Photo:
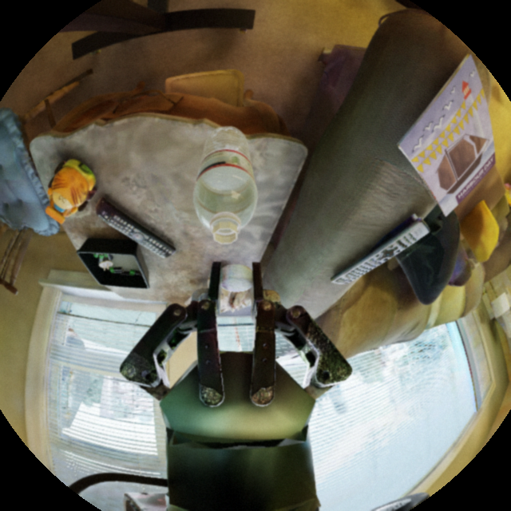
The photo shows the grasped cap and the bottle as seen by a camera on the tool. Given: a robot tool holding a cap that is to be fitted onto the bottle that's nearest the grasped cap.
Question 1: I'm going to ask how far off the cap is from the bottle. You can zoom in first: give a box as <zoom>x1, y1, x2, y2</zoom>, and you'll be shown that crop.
<zoom>170, 210, 270, 310</zoom>
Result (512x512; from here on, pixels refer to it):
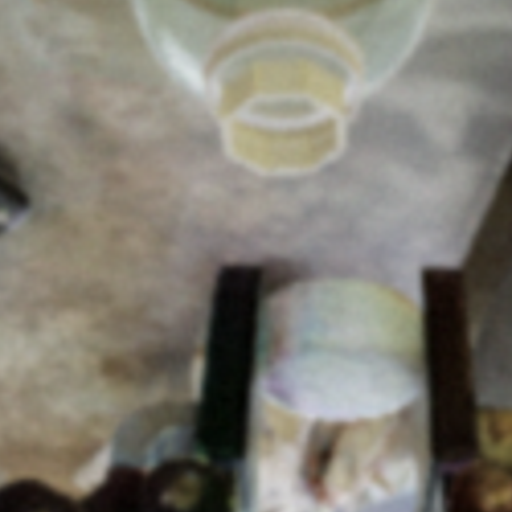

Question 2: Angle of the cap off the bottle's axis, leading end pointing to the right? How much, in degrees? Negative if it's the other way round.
4

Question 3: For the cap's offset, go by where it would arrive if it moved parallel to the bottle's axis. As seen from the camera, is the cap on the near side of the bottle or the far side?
far

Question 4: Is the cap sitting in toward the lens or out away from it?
out

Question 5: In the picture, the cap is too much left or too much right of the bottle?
Too much right

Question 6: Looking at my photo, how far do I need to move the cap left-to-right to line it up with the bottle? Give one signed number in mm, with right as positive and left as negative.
-7.6 mm
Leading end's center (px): x=338, y=323
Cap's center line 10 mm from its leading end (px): x=338, y=381
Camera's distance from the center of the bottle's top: 17.1 cm
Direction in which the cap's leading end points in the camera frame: [-0.04, -0.83, 0.56]
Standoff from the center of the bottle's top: 29.4 mm
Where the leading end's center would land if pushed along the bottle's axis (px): x=330, y=174
